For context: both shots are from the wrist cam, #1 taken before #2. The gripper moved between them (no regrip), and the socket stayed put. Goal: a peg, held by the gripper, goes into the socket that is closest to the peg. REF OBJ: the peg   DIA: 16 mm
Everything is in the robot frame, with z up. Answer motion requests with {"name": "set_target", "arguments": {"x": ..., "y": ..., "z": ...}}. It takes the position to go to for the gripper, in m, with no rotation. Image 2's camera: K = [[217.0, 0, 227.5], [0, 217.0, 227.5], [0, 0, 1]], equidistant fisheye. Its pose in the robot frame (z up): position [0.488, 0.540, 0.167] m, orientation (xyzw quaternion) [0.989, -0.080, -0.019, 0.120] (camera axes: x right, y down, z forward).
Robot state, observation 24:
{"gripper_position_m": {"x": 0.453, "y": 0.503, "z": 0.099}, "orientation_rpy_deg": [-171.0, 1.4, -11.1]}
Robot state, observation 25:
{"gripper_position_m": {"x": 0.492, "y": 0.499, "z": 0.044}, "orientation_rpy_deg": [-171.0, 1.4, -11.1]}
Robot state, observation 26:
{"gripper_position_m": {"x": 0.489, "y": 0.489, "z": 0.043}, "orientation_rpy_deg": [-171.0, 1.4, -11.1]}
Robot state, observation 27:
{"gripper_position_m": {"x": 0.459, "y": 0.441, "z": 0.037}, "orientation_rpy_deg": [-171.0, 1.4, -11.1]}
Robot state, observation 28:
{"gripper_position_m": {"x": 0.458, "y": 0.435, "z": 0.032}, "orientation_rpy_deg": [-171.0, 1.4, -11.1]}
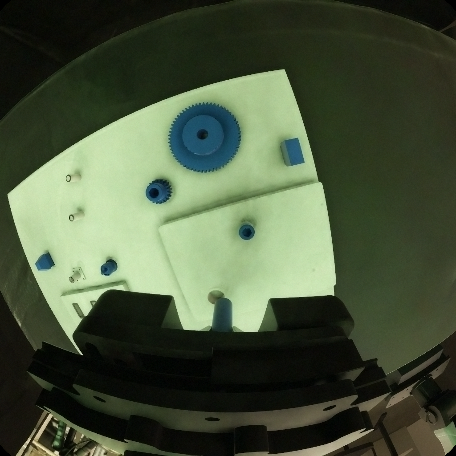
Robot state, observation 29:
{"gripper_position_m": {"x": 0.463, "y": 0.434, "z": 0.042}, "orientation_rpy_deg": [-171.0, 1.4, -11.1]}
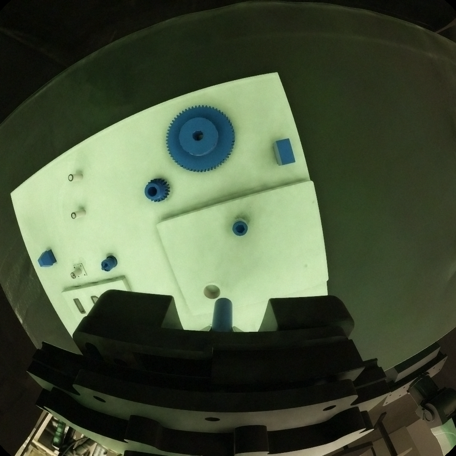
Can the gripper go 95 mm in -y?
{"name": "set_target", "arguments": {"x": 0.463, "y": 0.339, "z": 0.042}}
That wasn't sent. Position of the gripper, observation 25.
{"x": 0.492, "y": 0.499, "z": 0.044}
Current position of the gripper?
{"x": 0.463, "y": 0.434, "z": 0.042}
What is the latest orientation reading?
[-171.0, 1.4, -11.1]
